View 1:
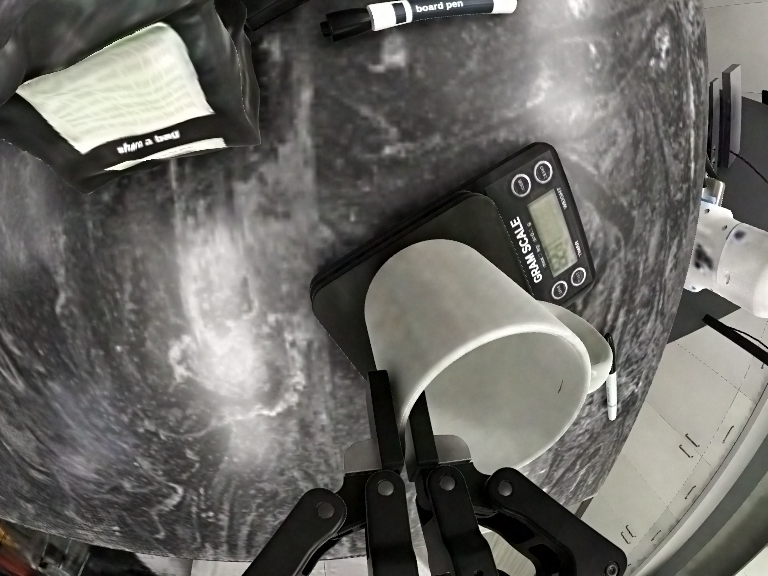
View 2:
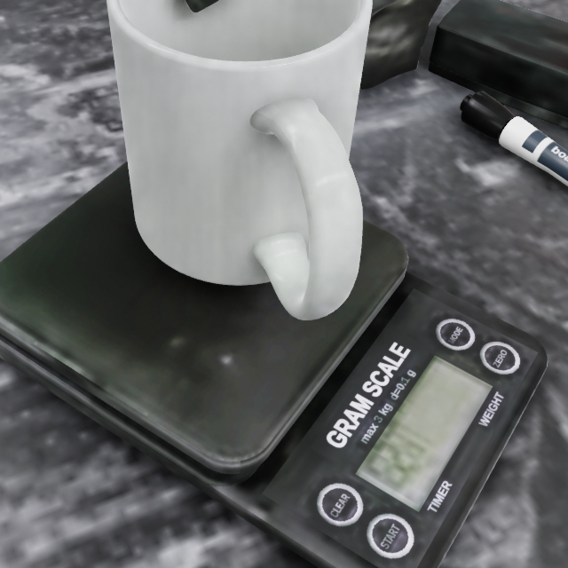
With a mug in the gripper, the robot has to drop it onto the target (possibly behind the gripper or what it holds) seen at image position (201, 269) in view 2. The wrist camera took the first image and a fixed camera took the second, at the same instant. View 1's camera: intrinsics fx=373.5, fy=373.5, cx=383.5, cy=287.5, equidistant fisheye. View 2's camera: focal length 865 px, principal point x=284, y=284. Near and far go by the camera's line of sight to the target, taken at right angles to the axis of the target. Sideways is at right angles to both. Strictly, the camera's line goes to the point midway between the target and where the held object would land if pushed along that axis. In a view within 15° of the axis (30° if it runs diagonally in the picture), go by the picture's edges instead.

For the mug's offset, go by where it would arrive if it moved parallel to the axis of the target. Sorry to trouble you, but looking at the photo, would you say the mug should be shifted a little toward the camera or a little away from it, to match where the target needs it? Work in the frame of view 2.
toward
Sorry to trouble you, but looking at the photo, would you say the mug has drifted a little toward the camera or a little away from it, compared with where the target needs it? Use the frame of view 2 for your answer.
away
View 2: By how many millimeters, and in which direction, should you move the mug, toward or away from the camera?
19.8 mm toward the camera
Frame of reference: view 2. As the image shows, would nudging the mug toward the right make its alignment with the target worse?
Yes
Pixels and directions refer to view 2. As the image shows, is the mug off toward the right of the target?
Yes
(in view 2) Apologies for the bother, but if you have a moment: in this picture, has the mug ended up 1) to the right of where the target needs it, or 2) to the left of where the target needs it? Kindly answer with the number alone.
1
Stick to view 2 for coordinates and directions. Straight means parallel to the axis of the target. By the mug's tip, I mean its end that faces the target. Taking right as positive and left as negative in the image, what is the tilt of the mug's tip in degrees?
2°
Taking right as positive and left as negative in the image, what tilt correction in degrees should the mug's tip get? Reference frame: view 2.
-2°
